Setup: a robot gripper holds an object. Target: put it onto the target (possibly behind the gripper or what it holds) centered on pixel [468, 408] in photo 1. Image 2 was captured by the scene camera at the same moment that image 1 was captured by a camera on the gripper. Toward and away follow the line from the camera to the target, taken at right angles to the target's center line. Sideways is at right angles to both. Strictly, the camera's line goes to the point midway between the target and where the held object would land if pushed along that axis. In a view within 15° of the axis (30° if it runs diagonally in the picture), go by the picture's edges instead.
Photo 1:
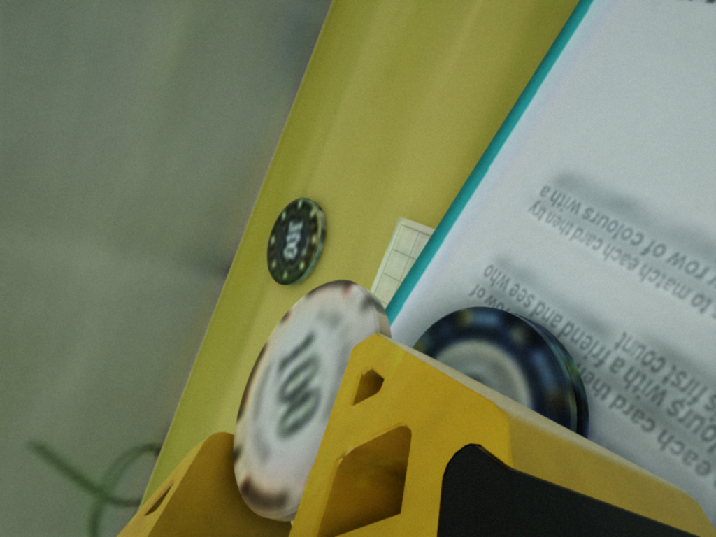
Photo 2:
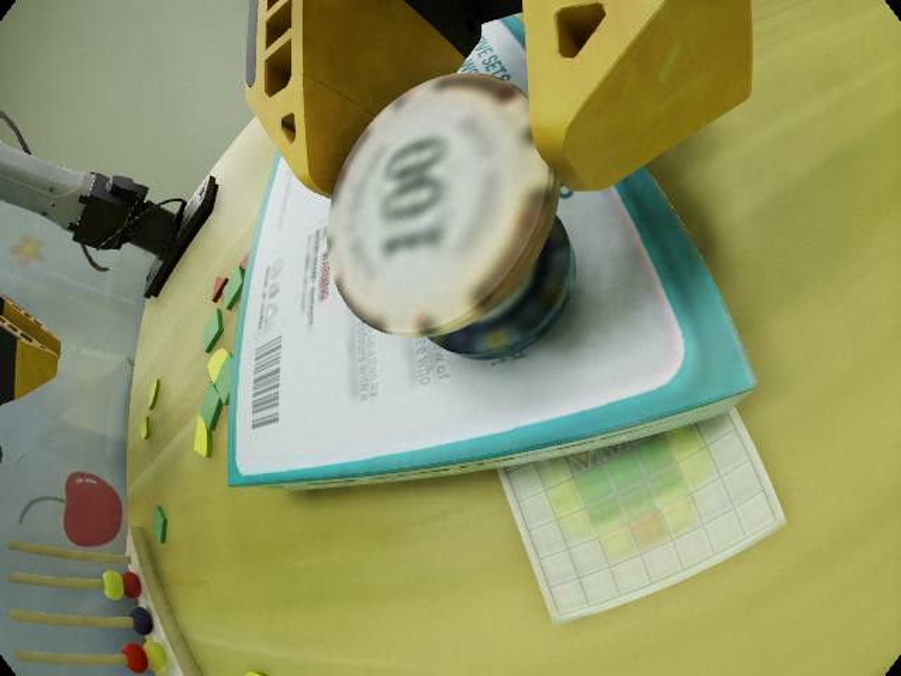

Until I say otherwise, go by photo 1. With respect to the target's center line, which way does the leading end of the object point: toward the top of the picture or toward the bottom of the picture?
down
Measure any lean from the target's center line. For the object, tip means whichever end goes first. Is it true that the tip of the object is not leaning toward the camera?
No
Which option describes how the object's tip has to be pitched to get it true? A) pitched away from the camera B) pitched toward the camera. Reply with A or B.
A
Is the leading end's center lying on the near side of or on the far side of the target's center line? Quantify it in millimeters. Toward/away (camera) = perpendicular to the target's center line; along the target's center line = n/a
9.7 mm to the far side
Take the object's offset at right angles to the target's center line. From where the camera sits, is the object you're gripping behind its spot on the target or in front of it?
Behind
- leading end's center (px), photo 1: [312, 393]
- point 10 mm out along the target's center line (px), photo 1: [435, 404]
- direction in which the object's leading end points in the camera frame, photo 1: [0.76, 0.43, 0.49]
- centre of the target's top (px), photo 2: [481, 265]
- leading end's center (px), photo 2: [428, 198]
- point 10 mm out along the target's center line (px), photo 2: [458, 243]
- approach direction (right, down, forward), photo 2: [0.52, 0.29, 0.80]
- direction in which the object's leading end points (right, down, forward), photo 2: [0.58, 0.05, 0.81]
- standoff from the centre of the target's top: 30.6 mm
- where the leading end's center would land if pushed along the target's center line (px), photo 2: [513, 284]
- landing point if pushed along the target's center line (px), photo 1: [430, 405]
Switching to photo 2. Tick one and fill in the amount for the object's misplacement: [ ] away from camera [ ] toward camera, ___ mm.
Toward camera, 9.5 mm
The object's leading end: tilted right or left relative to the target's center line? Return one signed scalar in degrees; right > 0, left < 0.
12
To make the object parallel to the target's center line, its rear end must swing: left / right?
right
